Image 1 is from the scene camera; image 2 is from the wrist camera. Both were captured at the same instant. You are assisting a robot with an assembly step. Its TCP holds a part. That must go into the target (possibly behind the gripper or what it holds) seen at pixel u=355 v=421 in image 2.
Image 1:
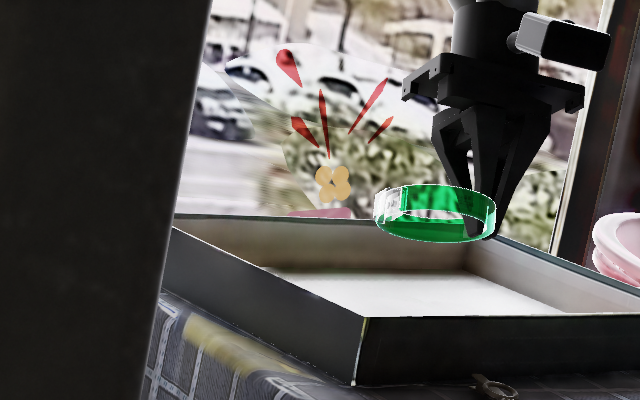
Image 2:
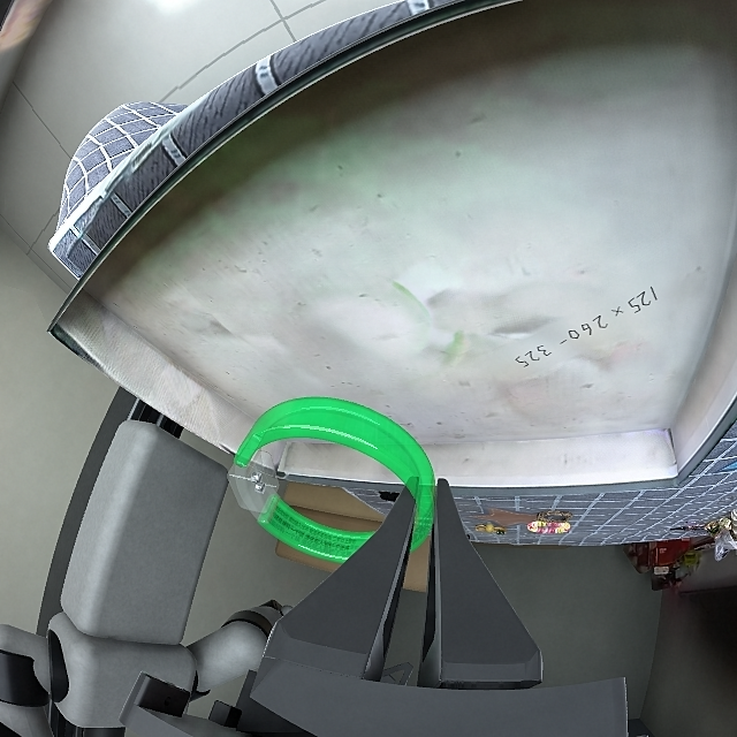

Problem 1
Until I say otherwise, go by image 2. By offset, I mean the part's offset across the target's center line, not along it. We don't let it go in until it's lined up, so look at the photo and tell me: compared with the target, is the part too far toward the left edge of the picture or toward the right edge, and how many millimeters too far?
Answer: Toward the left edge, 0.9 mm

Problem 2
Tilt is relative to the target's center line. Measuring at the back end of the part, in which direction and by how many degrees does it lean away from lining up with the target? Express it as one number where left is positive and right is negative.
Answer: +2.7°

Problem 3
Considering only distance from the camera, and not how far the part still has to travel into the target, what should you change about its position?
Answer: Move it closer to the camera

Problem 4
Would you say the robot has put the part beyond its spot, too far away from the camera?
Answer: Yes

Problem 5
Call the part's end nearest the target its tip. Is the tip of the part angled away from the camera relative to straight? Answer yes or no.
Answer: yes

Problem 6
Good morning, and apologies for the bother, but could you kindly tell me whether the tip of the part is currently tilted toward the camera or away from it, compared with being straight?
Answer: Away

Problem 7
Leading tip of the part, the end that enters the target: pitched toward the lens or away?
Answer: Away
